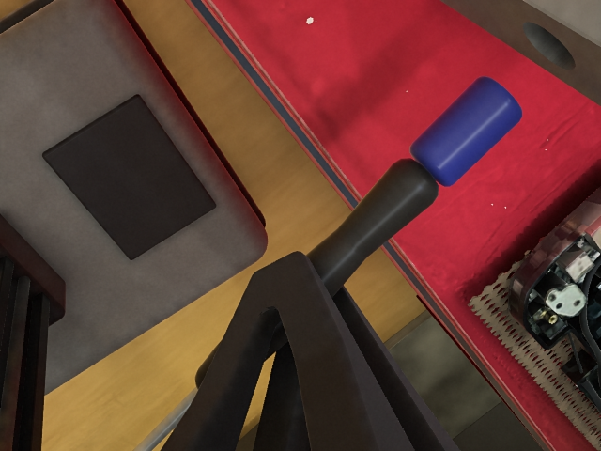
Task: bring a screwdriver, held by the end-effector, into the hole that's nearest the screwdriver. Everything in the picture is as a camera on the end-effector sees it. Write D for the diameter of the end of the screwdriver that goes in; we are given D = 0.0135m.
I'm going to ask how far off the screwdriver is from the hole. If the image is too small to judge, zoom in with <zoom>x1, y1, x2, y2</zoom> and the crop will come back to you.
<zoom>341, 0, 601, 260</zoom>
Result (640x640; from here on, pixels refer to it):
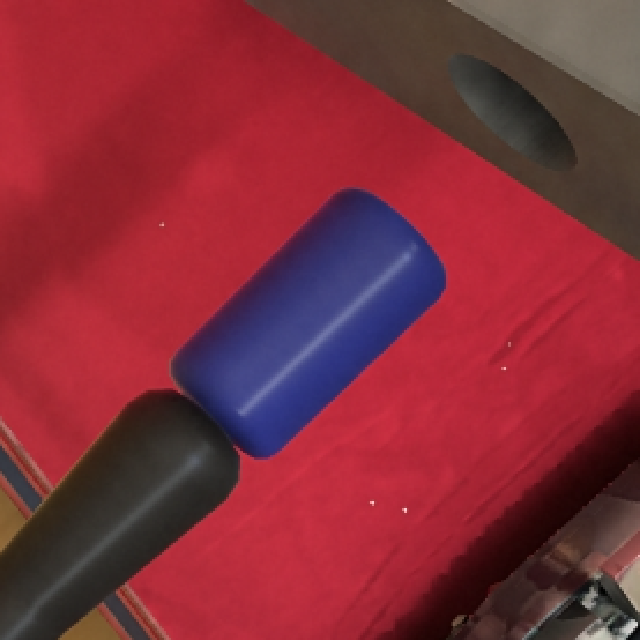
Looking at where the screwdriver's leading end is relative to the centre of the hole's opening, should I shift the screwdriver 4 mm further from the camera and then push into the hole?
No. That move goes the wrong way. Move the screwdriver 4 mm nearer to the camera. Then slide it straight in.
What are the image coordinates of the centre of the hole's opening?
[511, 113]
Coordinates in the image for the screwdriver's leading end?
[400, 230]
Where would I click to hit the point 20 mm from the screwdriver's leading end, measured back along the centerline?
[240, 390]
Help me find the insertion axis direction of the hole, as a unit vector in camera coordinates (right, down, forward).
[0.68, -0.72, -0.14]
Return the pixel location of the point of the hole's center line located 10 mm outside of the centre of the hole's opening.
[427, 200]
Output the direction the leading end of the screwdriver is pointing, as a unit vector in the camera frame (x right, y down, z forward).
[0.69, -0.71, -0.14]
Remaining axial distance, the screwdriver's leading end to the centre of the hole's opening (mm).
13 mm
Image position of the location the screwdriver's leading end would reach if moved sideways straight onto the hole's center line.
[405, 222]
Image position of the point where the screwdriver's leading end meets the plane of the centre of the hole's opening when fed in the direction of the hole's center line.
[503, 125]
